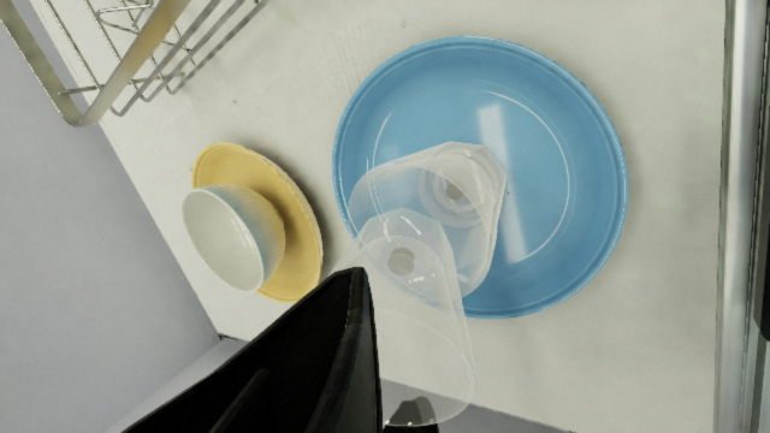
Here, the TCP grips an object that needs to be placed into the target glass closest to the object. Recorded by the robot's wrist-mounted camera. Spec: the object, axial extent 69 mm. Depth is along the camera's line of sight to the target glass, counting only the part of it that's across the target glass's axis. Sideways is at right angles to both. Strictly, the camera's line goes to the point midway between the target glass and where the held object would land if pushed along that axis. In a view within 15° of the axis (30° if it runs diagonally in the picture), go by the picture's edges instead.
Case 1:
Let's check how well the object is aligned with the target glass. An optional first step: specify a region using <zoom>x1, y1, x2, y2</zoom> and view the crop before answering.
<zoom>270, 90, 610, 430</zoom>
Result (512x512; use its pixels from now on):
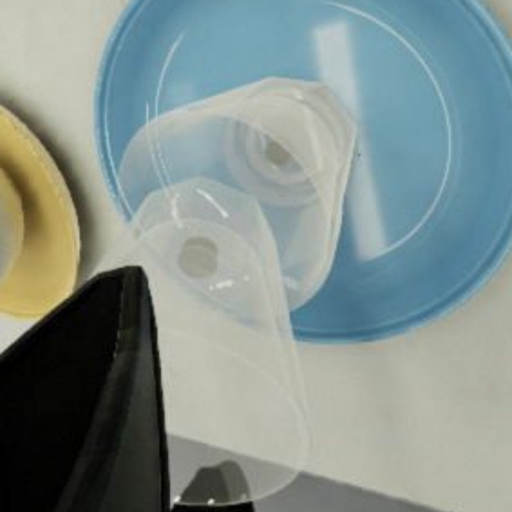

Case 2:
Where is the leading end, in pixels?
(203, 235)

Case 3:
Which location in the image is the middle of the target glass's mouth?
(213, 221)

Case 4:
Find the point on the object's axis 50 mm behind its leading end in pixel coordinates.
(176, 357)

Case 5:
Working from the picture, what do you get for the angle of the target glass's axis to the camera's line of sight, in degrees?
39 degrees

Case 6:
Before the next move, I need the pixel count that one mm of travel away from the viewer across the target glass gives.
2.2

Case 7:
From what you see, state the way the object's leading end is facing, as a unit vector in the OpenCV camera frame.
[0.19, -0.52, 0.84]

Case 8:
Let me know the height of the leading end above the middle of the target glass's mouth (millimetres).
8 mm

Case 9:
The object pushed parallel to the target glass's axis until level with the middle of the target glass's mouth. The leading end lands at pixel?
(213, 224)

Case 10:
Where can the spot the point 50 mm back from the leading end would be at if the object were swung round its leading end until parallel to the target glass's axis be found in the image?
(115, 332)

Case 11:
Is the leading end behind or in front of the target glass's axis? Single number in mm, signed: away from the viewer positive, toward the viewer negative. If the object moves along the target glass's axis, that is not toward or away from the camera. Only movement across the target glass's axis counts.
1

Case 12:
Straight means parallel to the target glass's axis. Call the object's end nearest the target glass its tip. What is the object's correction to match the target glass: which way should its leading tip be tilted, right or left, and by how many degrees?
Right, 17 degrees
